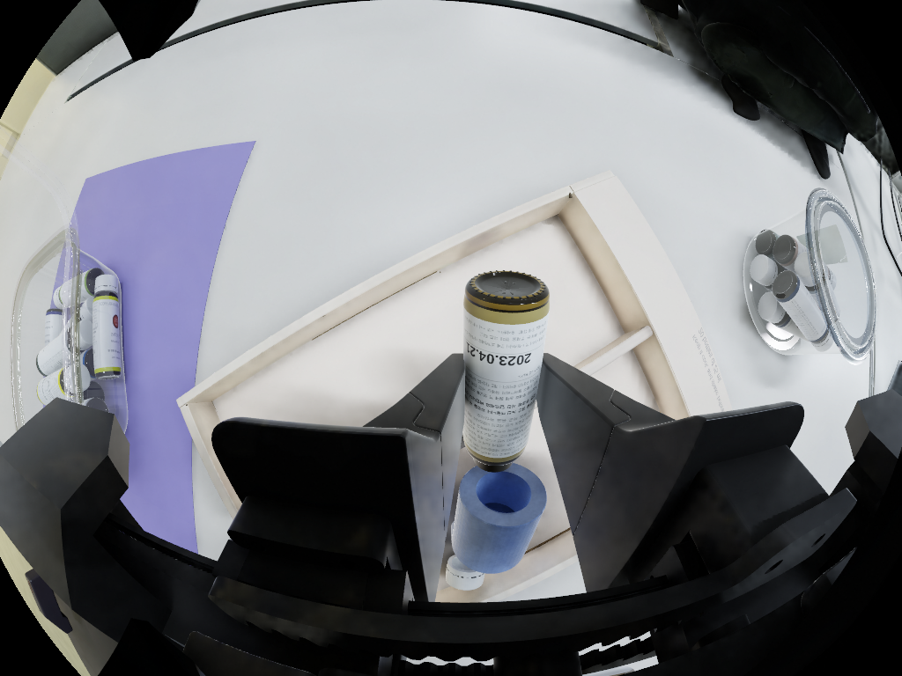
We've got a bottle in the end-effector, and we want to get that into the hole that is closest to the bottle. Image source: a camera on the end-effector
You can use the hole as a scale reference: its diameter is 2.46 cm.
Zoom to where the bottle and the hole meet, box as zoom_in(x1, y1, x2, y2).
zoom_in(320, 200, 700, 580)
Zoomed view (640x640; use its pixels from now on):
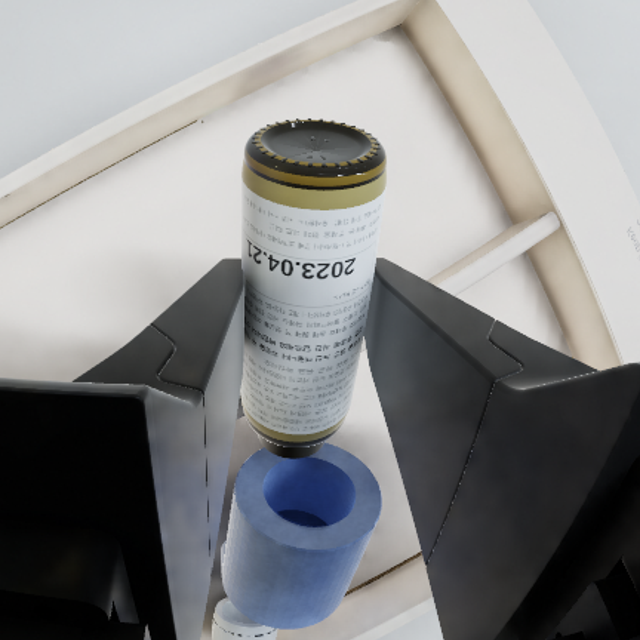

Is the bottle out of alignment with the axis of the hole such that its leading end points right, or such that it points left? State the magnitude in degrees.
3° right

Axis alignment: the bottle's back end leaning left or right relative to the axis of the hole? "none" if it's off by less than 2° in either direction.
left

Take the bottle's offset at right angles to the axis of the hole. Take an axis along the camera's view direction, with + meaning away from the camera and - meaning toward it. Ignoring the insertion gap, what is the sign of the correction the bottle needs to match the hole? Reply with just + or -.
+

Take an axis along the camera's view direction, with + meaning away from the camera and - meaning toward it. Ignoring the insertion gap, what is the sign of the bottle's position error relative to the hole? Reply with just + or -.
-

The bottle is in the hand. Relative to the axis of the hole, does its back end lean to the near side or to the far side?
near side

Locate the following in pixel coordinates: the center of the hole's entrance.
[309, 490]

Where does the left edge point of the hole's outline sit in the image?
[263, 480]

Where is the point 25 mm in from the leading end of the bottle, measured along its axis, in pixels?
[300, 351]

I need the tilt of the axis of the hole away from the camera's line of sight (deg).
42

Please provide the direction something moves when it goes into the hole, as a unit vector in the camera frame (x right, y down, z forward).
[-0.07, 0.91, 0.42]

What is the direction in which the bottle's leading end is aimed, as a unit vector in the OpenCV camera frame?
[0.02, 0.86, 0.52]

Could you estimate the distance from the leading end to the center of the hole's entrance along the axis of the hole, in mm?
24.4

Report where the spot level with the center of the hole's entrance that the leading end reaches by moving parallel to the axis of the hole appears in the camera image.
[277, 497]

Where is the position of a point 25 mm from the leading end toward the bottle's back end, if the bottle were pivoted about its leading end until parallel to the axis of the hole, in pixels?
[310, 343]

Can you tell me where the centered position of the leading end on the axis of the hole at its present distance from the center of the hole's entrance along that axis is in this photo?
[327, 424]
